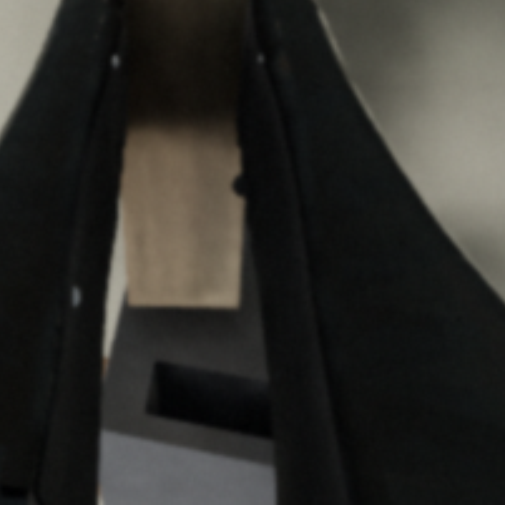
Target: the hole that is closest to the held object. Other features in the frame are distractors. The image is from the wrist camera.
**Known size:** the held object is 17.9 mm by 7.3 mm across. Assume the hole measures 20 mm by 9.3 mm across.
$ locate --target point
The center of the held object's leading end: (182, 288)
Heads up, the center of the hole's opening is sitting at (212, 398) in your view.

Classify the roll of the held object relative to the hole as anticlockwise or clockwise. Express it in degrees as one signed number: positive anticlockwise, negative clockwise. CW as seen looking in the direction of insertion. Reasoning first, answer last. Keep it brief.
Across its leading end, its midline runs from (128, 287) to (238, 289)
Matched to the hole, that would run from (129, 279) to (237, 298)
So it's rolled about 11° anticlockwise
Final answer: +11
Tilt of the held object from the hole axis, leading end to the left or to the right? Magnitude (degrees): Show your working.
Leading end at (182, 288)
50 mm back along its center line: (180, 61)
If it were straight, that would be at (172, 61)
The difference has a component of 8.1 px to the right
At about 7.59 px/mm, that's 8.1 / 7.59 = 1.1 mm
Its rear end leans asin(1.1 / 50) = 1° that way, so its leading end points to the left
Final answer: Left, 1°
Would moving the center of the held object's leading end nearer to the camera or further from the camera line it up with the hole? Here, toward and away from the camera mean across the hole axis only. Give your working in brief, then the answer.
Leading end at (182, 288), hole at (212, 398)
Gap along the axis ≈ 7.1 mm
Pushed straight in, it lands at (183, 314)
Its miss has a component of 83.8 px further from the camera
Scale that way ≈ 5.59 px/mm
Offset = 83.8 / 5.59 = 15.0 mm
Final answer: Nearer
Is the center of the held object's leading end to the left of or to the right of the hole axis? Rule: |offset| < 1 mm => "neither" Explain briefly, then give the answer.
Leading end at (182, 288), hole at (212, 398)
Gap along the axis ≈ 7.1 mm
Pushed straight in, it lands at (183, 314)
Its miss has a component of 26.2 px to the left
Scale that way ≈ 6.23 px/mm
Offset = 26.2 / 6.23 = 4.2 mm
Final answer: Left
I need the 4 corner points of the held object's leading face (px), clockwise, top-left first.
(128, 269), (236, 271), (239, 309), (128, 306)
